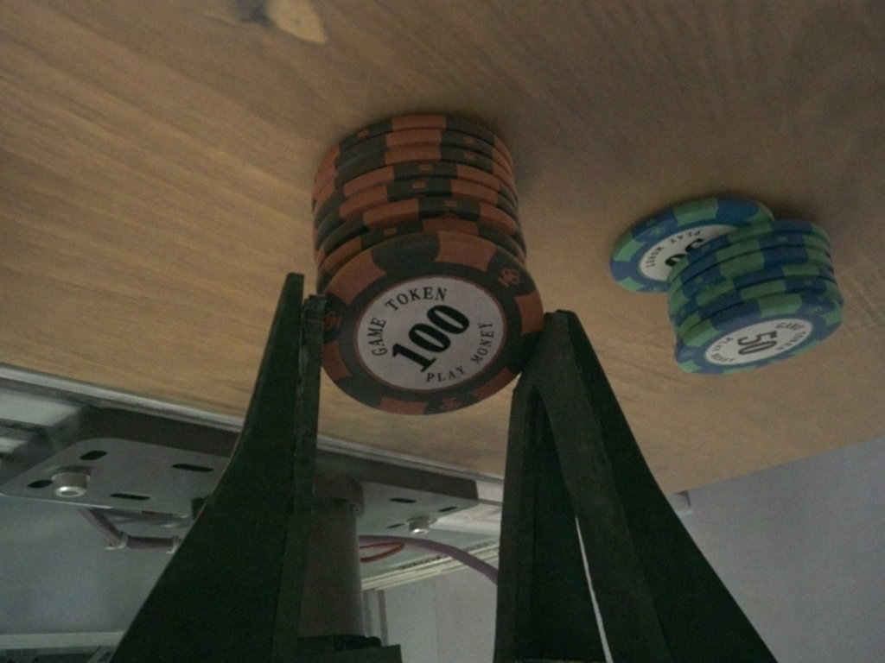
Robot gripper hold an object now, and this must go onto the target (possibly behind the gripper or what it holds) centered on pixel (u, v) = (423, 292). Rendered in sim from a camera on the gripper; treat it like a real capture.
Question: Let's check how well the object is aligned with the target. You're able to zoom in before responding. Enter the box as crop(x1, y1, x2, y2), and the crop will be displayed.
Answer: crop(230, 70, 640, 480)
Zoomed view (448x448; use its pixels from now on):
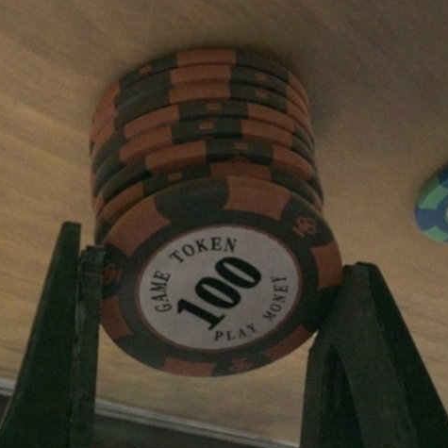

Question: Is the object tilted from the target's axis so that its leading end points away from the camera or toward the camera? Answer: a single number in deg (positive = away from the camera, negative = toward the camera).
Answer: 23

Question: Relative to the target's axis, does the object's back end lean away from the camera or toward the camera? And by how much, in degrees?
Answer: Toward, 23 degrees

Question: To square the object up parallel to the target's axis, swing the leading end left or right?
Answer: Right

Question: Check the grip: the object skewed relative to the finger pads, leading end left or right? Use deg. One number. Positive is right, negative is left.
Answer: -1

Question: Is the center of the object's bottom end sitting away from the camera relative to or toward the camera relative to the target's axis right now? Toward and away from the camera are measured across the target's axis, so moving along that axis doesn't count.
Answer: Toward

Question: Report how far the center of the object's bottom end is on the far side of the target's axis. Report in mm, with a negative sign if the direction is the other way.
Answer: -6.4
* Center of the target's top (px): (210, 243)
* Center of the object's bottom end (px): (217, 278)
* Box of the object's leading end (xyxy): [91, 173, 339, 366]
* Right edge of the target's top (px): (326, 228)
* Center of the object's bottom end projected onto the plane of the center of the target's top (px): (210, 225)
